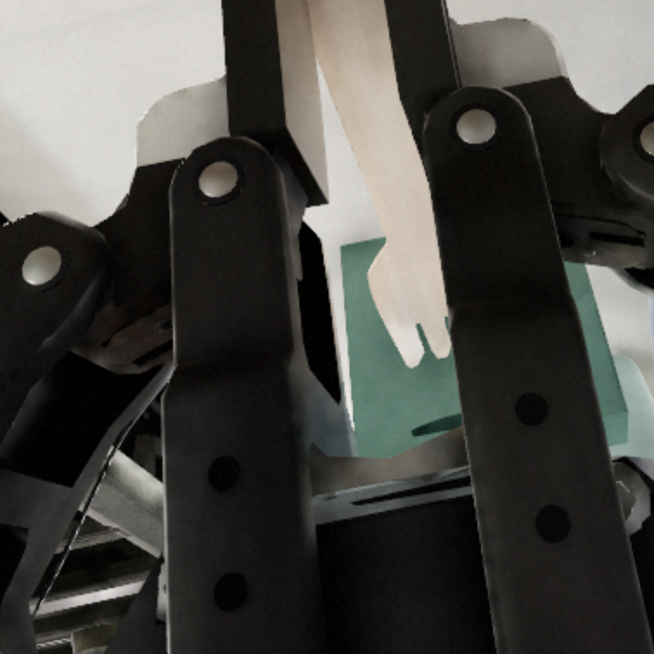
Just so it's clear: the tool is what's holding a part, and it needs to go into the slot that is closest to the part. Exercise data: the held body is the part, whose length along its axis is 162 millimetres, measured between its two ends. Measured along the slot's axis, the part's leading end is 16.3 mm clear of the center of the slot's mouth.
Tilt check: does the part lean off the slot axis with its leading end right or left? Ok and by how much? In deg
0.0 degrees

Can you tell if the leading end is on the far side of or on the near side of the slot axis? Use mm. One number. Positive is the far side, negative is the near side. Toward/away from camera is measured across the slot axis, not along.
9.9

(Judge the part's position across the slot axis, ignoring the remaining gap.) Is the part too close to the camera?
No.

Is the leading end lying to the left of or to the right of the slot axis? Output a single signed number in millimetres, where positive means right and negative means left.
3.2
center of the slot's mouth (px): (463, 419)
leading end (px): (456, 354)
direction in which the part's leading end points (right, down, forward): [0.15, 0.64, 0.75]
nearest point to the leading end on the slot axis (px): (455, 393)
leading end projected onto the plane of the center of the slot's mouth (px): (464, 382)
